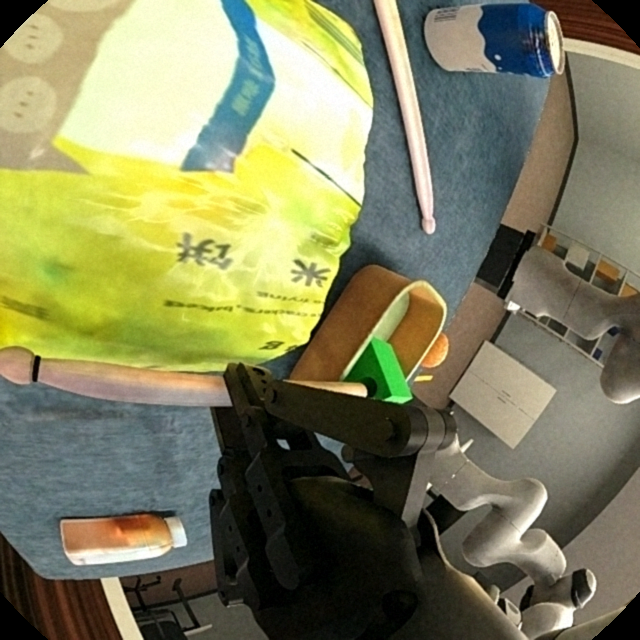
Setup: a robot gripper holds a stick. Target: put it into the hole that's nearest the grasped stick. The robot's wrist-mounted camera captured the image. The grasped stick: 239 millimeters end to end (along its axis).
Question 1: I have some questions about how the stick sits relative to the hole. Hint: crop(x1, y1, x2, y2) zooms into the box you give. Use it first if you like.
crop(310, 340, 410, 440)
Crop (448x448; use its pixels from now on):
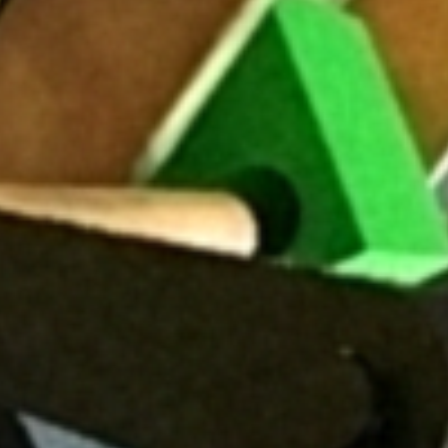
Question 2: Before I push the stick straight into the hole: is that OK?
No. Tilt the stick's tail end 5° up in the image, pivoting on its leading end. Shift the stick 3.8 mm up in the image and 2.3 mm away from the camera. Then slide it straight in.
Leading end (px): (229, 233)
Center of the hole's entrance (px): (252, 216)
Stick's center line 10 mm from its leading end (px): (199, 234)
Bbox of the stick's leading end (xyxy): [200, 199, 258, 267]
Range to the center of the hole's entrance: 25.6 cm
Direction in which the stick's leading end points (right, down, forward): [0.64, 0.19, 0.74]
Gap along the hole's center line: 11.6 mm
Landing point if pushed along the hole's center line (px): (260, 237)
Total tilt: 5°
